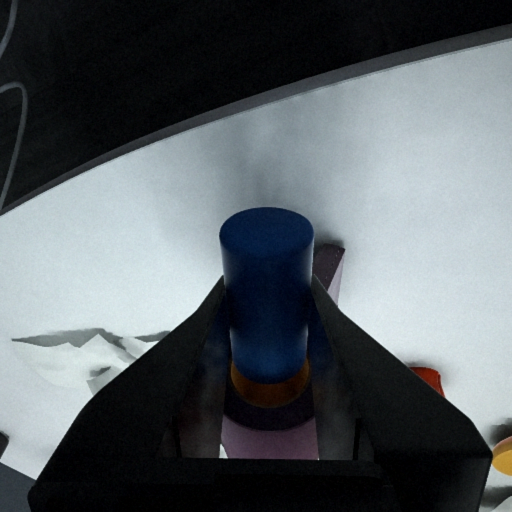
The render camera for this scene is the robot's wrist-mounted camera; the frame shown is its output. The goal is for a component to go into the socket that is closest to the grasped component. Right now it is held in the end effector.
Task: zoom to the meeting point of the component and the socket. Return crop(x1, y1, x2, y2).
crop(150, 180, 450, 480)
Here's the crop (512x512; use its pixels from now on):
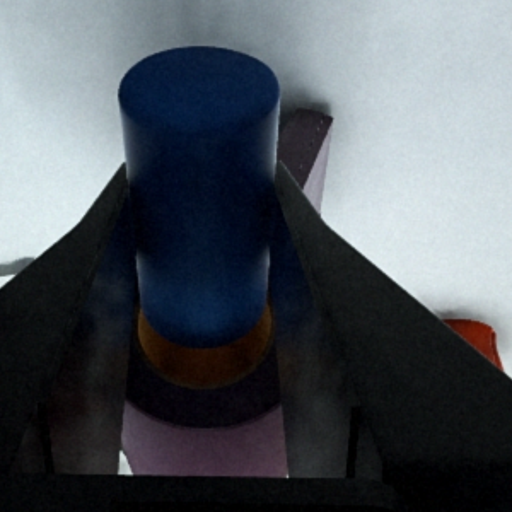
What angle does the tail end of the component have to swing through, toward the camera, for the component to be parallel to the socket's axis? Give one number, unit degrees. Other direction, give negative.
5
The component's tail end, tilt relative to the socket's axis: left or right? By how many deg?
1° right
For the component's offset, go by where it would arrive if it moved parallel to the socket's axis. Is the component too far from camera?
Yes
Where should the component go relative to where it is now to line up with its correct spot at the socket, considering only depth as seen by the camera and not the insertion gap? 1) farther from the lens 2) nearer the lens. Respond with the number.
2
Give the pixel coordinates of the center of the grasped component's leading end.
(203, 297)
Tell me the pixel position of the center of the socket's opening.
(204, 320)
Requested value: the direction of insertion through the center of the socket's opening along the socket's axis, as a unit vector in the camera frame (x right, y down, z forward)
[0.05, 0.74, 0.67]
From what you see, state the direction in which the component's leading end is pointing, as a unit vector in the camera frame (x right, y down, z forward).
[0.03, 0.80, 0.60]
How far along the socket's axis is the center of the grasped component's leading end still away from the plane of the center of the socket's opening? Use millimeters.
1 mm
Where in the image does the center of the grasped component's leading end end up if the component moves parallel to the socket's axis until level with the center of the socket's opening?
(203, 300)
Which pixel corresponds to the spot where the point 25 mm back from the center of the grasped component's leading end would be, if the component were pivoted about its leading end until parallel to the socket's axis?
(200, 231)
